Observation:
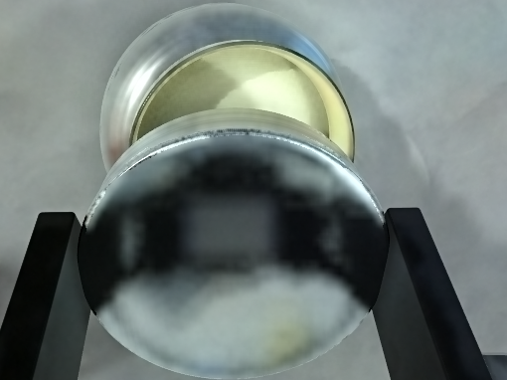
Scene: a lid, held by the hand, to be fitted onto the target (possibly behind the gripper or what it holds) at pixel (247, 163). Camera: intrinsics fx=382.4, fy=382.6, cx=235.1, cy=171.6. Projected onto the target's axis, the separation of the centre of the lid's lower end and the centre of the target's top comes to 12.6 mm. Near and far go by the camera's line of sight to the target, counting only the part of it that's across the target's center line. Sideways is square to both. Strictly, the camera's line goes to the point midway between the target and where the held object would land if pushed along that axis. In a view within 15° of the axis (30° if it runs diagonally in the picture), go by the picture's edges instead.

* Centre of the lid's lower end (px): [233, 240]
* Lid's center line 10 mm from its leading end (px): [235, 268]
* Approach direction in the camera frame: [-0.19, -0.32, 0.93]
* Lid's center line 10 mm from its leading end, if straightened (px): [242, 263]
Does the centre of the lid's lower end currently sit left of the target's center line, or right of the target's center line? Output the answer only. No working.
Left
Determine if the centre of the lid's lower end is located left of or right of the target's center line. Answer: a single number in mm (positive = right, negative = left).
-11.4
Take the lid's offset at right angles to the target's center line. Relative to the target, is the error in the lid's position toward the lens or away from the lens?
Away from the lens
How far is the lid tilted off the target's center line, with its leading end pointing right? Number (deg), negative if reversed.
10.1
